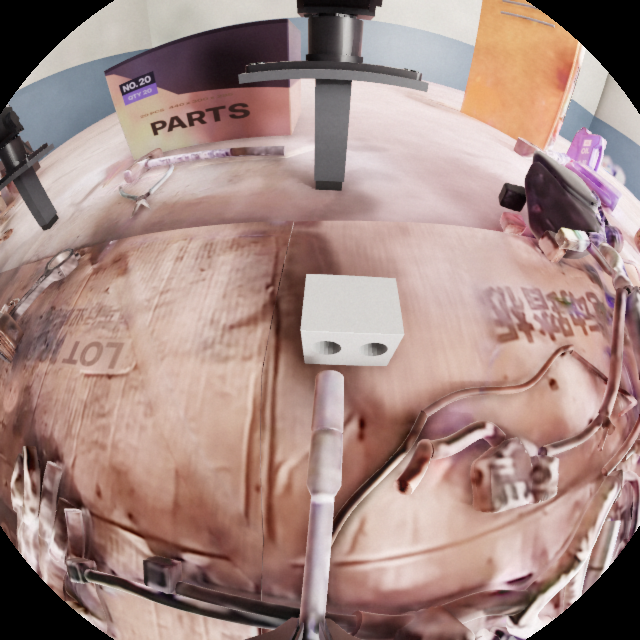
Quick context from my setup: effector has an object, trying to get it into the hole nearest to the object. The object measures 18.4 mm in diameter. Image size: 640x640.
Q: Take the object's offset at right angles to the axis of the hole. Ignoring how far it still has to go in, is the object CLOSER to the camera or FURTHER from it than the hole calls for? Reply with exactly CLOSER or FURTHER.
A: FURTHER

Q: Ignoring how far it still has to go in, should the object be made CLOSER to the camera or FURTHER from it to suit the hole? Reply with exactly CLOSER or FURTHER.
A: CLOSER

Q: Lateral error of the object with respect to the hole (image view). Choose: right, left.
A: Right

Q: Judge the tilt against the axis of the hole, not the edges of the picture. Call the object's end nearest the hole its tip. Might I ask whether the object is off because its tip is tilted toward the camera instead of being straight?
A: No
